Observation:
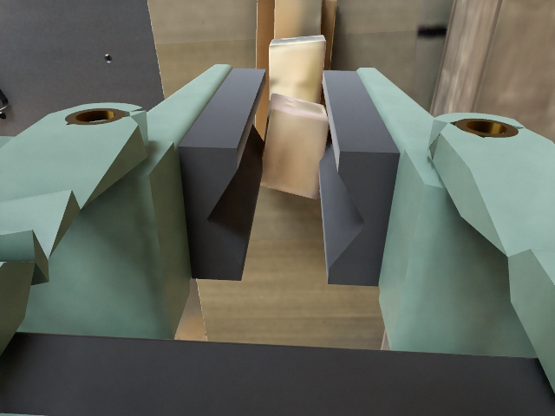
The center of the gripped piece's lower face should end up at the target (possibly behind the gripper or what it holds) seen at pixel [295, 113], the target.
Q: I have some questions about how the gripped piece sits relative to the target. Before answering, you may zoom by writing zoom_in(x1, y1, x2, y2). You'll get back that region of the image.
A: zoom_in(110, 0, 430, 320)
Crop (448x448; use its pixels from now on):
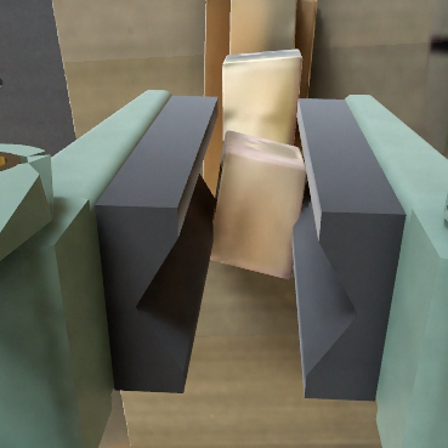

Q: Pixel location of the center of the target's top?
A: (259, 158)

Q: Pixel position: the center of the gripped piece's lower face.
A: (257, 193)

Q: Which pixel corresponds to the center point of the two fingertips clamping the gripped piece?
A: (255, 165)

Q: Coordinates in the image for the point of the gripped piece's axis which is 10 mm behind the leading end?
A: (256, 213)

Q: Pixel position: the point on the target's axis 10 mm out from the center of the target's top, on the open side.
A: (259, 170)

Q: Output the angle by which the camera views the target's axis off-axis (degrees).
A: 16

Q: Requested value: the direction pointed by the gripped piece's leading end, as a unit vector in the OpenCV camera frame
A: [0.05, -0.47, 0.88]

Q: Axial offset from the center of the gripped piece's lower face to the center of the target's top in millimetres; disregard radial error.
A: 43 mm

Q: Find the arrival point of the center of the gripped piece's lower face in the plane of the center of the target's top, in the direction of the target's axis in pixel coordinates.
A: (261, 135)

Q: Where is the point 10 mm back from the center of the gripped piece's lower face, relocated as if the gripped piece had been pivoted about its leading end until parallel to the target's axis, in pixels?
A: (256, 212)

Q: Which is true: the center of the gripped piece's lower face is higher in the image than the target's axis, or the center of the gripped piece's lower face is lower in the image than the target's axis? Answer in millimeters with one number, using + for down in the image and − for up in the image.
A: -6

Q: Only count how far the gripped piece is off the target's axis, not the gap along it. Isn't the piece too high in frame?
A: Yes

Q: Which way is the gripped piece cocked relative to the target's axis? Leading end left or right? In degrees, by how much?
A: 0°

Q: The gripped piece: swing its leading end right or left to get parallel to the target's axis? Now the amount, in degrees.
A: 0°

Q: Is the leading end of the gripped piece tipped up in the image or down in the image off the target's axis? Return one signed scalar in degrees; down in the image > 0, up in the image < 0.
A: 0

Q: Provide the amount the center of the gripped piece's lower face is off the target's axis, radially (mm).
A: 6
